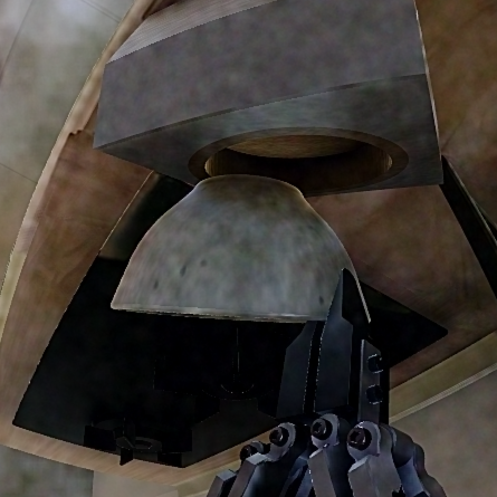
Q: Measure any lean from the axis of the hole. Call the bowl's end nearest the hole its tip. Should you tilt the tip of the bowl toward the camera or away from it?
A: toward
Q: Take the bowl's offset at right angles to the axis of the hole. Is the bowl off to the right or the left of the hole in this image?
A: The left
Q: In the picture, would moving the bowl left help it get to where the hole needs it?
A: No
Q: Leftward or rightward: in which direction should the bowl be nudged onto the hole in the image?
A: Rightward
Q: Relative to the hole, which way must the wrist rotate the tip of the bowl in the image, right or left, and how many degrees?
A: Left, 4.5 degrees
